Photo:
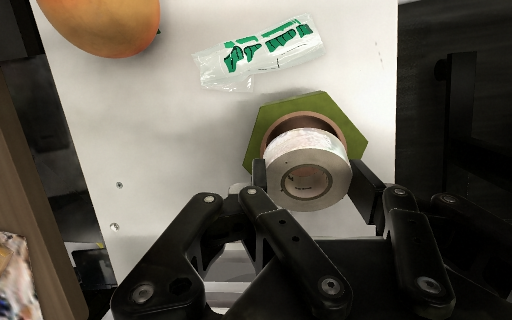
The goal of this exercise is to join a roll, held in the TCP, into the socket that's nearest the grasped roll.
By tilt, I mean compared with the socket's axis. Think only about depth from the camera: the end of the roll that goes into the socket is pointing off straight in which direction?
Toward the camera
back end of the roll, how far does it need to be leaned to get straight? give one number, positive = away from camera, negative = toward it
-23°
